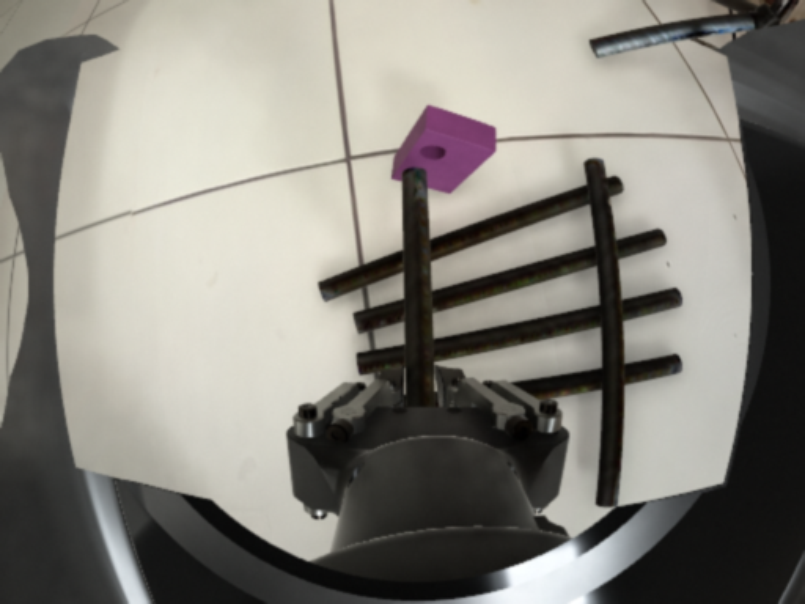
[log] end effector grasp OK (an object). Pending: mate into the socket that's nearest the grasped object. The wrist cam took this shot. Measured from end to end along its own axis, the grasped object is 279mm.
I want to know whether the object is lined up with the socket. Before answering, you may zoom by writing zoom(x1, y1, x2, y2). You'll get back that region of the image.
zoom(330, 90, 490, 250)
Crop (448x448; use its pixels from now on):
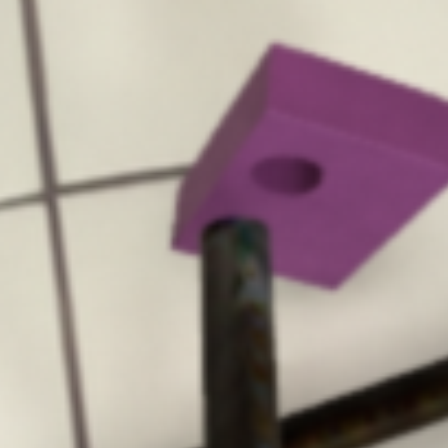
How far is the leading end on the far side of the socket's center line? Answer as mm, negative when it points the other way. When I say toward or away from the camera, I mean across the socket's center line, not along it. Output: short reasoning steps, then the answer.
Leading end at (236, 236), socket at (288, 175)
Gap along the axis ≈ 17.0 mm
Pushed straight in, it lands at (241, 181)
Its miss has a component of 9.9 px further from the camera
Scale that way ≈ 2.06 px/mm
Offset = 9.9 / 2.06 = 4.8 mm
So: +4.8
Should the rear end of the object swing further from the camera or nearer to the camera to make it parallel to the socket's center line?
Further
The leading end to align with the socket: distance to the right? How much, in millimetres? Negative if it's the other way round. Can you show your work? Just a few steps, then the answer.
Leading end at (236, 236), socket at (288, 175)
Gap along the axis ≈ 17.0 mm
Pushed straight in, it lands at (241, 181)
Its miss has a component of 45.8 px to the left
Scale that way ≈ 3.89 px/mm
Offset = 45.8 / 3.89 = 11.8 mm
So: +11.8
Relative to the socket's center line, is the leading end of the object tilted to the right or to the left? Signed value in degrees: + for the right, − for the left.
-6
